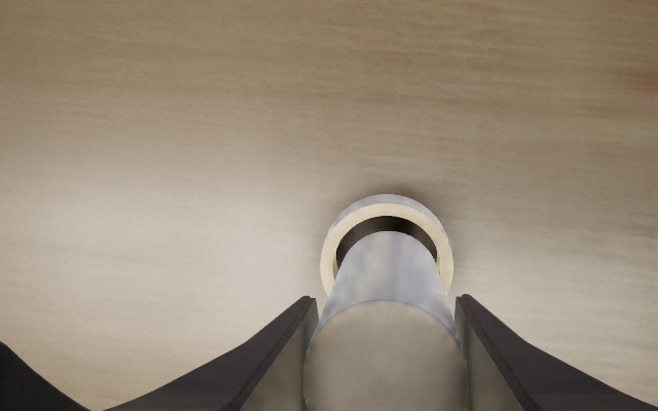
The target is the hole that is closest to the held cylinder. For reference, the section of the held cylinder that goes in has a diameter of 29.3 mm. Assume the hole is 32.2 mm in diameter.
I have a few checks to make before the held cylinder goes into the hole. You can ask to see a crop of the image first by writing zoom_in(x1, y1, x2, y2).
zoom_in(290, 121, 580, 411)
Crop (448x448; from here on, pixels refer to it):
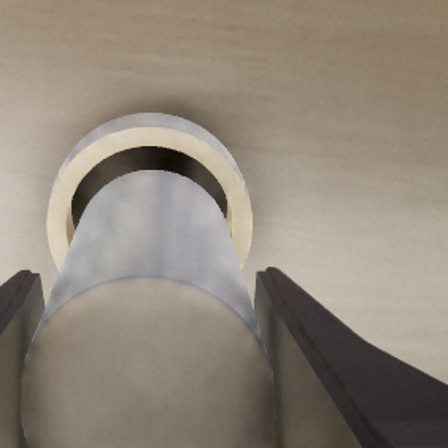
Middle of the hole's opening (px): (149, 227)
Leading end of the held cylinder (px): (152, 244)
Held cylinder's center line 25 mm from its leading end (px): (152, 275)
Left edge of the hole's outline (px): (66, 228)
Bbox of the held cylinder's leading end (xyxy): [76, 169, 229, 319]
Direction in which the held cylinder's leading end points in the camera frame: [0.09, -0.11, 0.99]
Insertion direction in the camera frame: [0.07, -0.20, 0.98]
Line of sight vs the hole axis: 16°
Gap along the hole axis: 0.006 m
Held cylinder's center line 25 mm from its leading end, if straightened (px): (154, 288)
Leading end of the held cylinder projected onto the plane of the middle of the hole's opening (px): (152, 235)
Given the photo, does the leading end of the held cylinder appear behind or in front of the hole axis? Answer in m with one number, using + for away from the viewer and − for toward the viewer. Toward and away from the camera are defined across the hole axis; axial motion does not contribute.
0.002
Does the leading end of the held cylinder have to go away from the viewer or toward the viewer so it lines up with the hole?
Toward
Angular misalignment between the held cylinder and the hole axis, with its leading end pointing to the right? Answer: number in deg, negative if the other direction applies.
1
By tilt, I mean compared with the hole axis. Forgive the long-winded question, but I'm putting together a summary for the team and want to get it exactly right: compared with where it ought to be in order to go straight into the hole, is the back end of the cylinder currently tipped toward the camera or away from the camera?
Toward
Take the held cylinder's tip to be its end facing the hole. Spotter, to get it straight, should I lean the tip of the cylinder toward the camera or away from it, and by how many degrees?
Toward the camera, 5°
